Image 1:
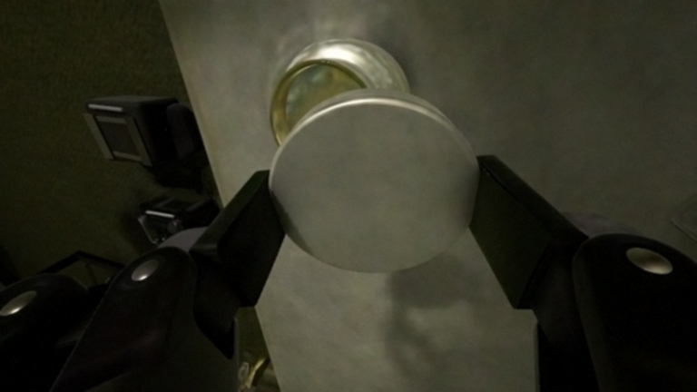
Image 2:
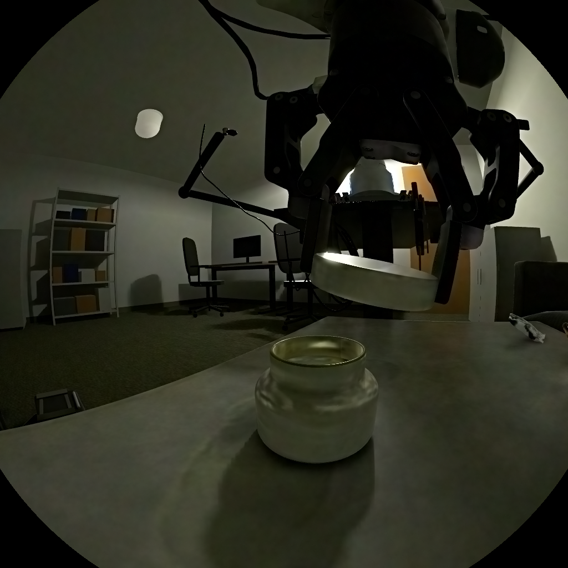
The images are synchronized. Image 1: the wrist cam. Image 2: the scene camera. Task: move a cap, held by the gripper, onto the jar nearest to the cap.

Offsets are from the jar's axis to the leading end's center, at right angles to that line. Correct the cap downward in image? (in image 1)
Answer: No
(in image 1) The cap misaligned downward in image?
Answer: Yes
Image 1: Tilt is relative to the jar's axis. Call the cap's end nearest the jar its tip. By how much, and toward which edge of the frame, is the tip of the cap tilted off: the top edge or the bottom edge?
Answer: 5° toward the top edge
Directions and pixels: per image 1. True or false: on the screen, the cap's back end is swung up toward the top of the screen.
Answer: False
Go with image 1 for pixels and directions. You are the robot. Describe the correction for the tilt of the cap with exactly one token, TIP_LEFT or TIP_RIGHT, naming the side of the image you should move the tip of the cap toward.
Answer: TIP_RIGHT
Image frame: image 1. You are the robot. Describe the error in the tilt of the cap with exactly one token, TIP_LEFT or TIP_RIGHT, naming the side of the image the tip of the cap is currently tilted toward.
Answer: TIP_LEFT
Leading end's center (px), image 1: [370, 185]
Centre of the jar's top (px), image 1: [320, 127]
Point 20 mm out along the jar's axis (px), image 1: [302, 138]
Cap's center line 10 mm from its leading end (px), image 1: [370, 202]
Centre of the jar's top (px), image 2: [317, 347]
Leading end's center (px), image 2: [372, 289]
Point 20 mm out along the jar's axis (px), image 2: [318, 315]
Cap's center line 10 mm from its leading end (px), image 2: [376, 269]
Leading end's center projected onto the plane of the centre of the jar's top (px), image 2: [369, 359]
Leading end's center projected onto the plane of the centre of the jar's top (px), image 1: [386, 152]
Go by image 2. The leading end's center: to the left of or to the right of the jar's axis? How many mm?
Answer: Right, 29.7 mm
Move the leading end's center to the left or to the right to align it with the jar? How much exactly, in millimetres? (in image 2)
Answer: Left, 29.7 mm
